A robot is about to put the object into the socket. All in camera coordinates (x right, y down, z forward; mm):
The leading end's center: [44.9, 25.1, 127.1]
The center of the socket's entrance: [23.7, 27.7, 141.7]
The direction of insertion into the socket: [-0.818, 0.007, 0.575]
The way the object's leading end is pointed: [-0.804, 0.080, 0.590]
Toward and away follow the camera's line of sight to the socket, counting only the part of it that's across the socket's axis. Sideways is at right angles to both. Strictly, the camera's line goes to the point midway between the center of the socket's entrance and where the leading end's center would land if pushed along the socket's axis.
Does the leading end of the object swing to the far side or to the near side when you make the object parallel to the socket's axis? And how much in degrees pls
near side, 2°
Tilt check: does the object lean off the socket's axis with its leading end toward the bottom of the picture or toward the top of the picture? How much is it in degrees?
down, 4°
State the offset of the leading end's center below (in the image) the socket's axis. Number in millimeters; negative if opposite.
-2.3
